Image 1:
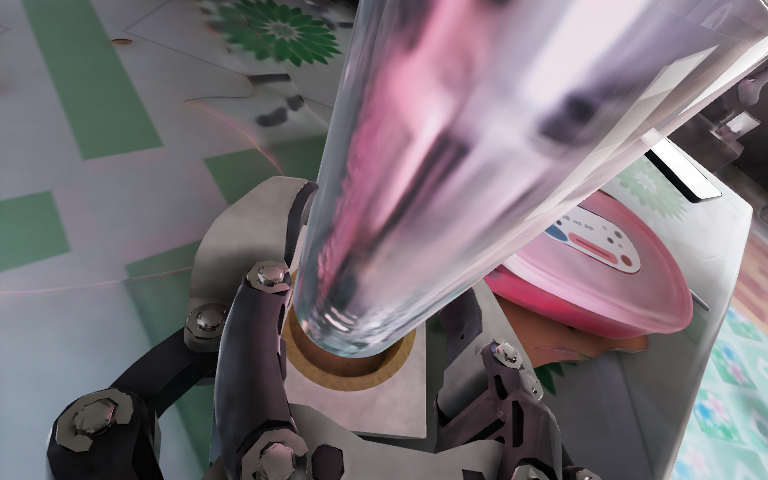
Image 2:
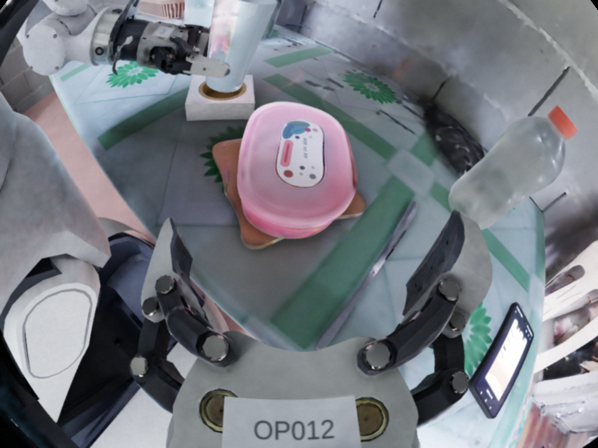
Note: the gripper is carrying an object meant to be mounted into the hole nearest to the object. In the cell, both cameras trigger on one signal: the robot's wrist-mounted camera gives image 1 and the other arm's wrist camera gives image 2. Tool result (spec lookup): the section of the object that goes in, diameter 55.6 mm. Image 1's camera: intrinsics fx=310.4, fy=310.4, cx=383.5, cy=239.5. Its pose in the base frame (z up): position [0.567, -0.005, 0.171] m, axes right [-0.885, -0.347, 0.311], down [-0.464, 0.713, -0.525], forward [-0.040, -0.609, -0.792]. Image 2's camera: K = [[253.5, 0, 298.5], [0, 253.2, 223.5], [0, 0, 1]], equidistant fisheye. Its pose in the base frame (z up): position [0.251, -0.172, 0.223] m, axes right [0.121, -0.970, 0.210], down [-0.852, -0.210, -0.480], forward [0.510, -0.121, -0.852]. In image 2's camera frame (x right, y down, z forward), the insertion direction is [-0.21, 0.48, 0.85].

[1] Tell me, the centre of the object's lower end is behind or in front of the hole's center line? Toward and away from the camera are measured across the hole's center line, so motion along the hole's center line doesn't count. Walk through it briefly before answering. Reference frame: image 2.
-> Image 2: bottom at (223, 82), hole at (222, 87)
Image 1: bottom at (349, 304), hole at (350, 313)
Let g be the gap along the axis, d the offset away from image 2's camera, and s the offset to the right in image 2
s ≈ 1.6 mm
In image 2 it looks 7.3 mm out along the axis: 0.86 g + 0.51 d = 7.3
In image 1 it looks -2.9 mm across the axis (right is positive): -0.89 d - 0.45 s = -2.9
Solving: g = 7.0 mm, d = 2.4 mm
Answer: Behind
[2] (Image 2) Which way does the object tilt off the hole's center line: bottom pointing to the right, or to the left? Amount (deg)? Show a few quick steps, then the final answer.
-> Bottom at (223, 82)
50 mm back along its center line: (230, 52)
If it were straight, that would be at (225, 51)
The difference has a component of 5.7 px to the right
At about 0.77 px/mm, that's 5.7 / 0.77 = 7.4 mm
Its top leans asin(7.4 / 50) = 9° that way, so its bottom points to the left
Answer: Left, 9 degrees
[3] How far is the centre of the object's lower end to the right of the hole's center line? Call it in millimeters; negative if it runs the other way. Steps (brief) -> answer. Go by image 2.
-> Bottom at (223, 82), hole at (222, 87)
Gap along the axis ≈ 7.0 mm
Pushed straight in, it lands at (223, 86)
Its miss has a component of 1.1 px to the right
Scale that way ≈ 0.7 px/mm
Offset = 1.1 / 0.7 = 1.6 mm
Answer: 1.6
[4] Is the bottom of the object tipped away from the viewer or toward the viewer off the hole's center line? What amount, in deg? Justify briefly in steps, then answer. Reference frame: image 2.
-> If it were straight, the object would be seen about 60° from end-on
It's seen about 56° from end-on
Its top leans 60 - 56 = 4° toward the viewer, so its bottom points away from the viewer
Answer: Away, 4 degrees
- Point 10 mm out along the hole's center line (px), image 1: (355, 305)
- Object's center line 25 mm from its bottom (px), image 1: (368, 274)
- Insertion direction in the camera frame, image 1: [-0.31, 0.53, 0.79]
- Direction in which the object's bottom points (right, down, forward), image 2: [-0.36, 0.42, 0.83]
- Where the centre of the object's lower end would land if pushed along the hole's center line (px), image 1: (346, 309)
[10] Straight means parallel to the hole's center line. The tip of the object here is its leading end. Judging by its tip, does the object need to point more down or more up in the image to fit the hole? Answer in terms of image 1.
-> up
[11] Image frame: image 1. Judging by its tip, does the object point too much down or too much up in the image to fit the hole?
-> down
